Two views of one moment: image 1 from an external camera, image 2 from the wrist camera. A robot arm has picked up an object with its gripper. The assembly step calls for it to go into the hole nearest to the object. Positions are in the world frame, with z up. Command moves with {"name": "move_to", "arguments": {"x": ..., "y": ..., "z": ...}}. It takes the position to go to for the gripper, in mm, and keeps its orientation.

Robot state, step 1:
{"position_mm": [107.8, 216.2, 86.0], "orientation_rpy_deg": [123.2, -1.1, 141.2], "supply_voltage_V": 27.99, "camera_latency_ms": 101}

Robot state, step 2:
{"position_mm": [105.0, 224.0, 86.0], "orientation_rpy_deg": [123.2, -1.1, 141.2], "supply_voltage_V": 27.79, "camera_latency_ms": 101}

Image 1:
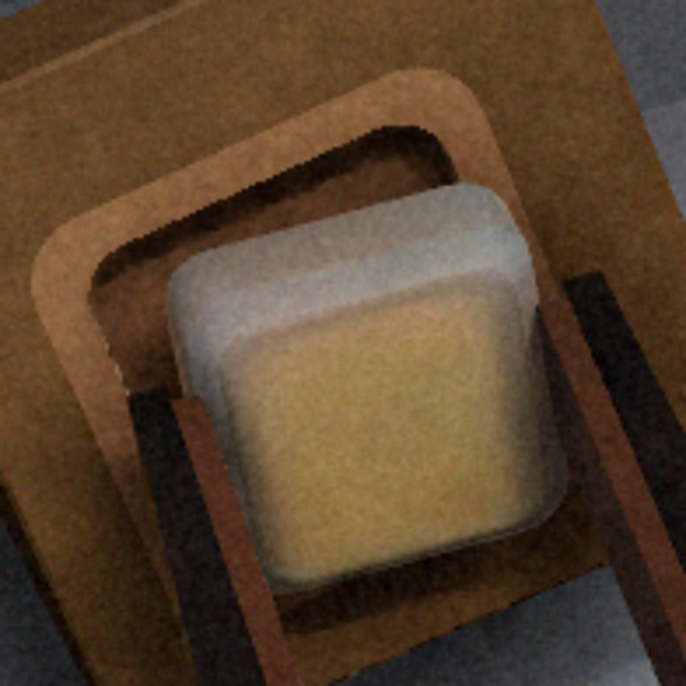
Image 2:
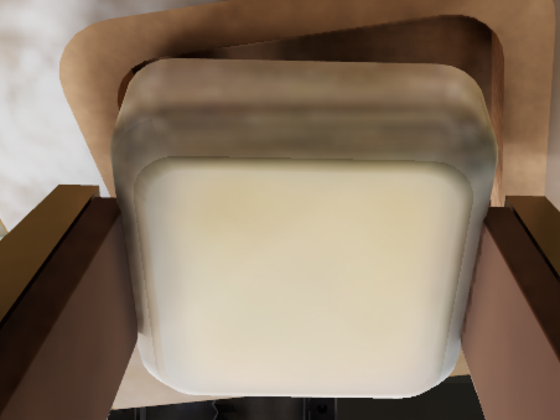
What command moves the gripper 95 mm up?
{"name": "move_to", "arguments": {"x": 105.0, "y": 224.0, "z": 181.0}}
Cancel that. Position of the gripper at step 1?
[107.8, 216.2, 86.0]
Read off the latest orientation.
[123.2, -1.1, 141.2]
